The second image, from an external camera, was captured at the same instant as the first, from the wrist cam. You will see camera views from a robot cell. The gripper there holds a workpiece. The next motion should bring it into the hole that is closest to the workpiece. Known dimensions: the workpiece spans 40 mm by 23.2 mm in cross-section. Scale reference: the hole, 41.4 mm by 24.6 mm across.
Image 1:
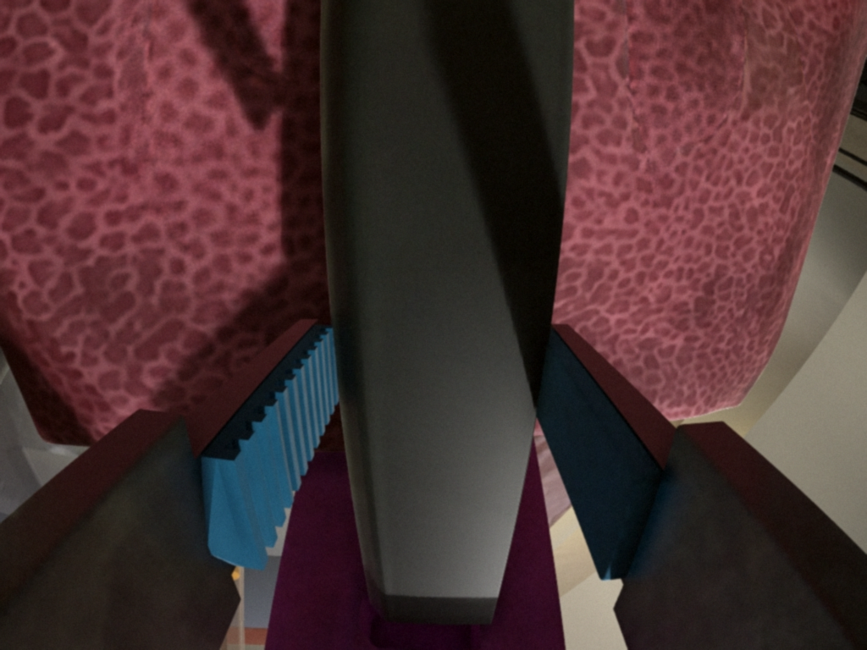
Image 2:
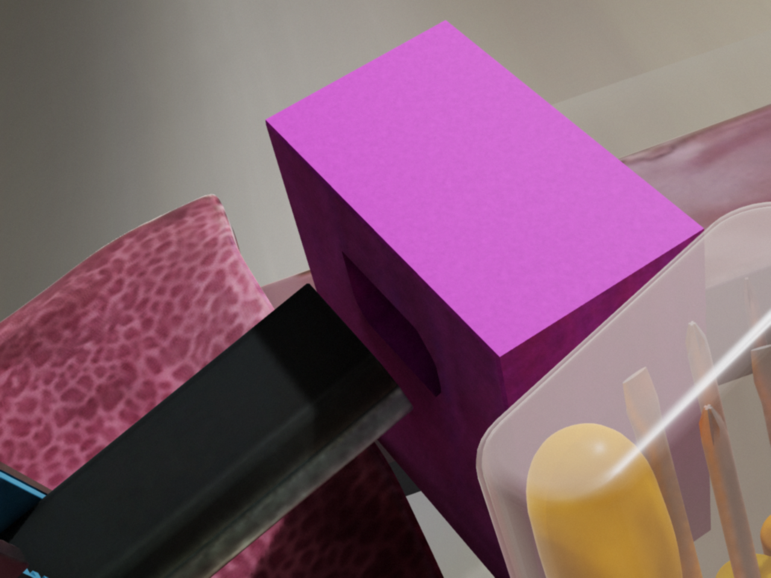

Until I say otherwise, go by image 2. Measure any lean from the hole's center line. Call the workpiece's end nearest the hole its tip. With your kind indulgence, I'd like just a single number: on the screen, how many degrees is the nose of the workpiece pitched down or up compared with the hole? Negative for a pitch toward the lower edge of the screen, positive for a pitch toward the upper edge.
+8°
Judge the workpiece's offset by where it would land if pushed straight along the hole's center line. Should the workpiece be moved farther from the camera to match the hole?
No
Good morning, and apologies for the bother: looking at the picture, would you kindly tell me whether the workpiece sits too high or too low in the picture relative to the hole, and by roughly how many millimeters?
Too low, by 1 mm
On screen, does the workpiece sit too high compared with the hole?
No
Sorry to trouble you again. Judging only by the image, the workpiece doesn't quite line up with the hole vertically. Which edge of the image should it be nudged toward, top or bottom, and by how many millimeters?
Top, 1 mm
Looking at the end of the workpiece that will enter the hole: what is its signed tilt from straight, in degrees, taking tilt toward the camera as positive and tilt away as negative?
10°
